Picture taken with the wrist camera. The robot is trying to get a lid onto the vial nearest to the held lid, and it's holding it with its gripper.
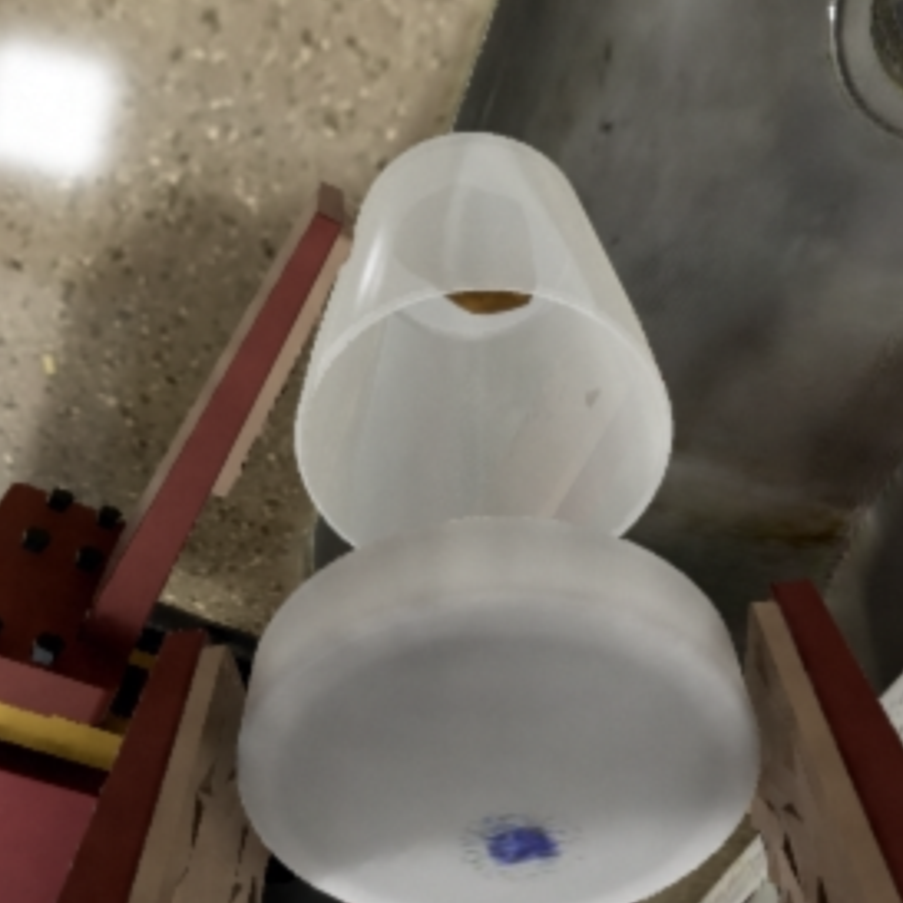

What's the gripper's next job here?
Shift the lid 11.5 mm toward the camera. Then slide it straight on.
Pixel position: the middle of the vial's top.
(483, 451)
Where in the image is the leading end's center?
(493, 698)
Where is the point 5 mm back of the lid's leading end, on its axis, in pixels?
(496, 747)
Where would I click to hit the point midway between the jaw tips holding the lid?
(494, 703)
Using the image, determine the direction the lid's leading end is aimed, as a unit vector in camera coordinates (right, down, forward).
[-0.01, -0.48, 0.88]
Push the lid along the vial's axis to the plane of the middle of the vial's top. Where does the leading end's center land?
(484, 533)
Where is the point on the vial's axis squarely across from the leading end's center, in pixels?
(492, 608)
